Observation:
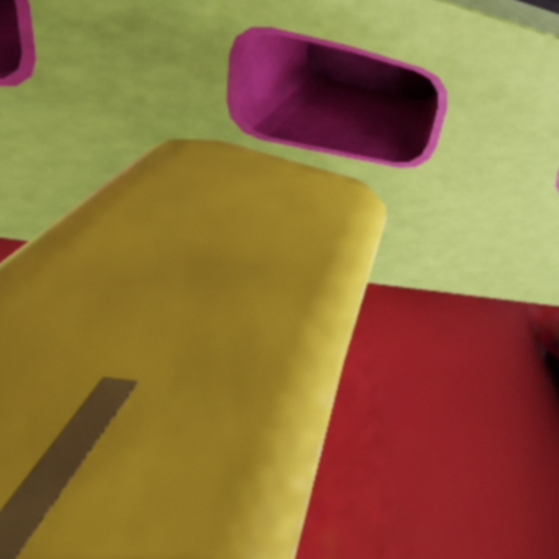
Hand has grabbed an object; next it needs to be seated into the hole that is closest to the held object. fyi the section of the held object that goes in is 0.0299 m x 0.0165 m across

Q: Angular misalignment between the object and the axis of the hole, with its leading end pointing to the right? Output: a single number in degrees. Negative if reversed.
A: 6

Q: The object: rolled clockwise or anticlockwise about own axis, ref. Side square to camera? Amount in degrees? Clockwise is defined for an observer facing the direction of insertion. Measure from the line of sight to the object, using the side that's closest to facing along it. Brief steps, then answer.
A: Across its leading end, its midline runs from [184, 158] to [378, 210]
Square to the camera, that would run from [187, 142] to [370, 223]
So it's rolled about 14° anticlockwise
Answer: 14° anticlockwise

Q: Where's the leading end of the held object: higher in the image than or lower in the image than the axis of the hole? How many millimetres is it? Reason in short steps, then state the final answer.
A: Leading end at [287, 186], hole at [342, 103]
Gap along the axis ≈ 24.2 mm
Pushed straight in, it lands at [338, 115]
Its miss has a component of 12.2 px toward the bottom of the picture
Scale that way ≈ 5.07 px/mm
Offset = 12.2 / 5.07 = 2.4 mm
Answer: 2.4 mm lower

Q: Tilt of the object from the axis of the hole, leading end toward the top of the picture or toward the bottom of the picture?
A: Up

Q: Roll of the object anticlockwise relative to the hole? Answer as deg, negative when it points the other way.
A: -6

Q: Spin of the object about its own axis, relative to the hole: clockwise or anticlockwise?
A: Clockwise

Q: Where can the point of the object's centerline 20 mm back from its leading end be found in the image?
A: [189, 333]

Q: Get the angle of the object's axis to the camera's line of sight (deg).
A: 50

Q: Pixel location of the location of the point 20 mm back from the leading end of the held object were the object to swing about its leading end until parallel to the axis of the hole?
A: [200, 307]
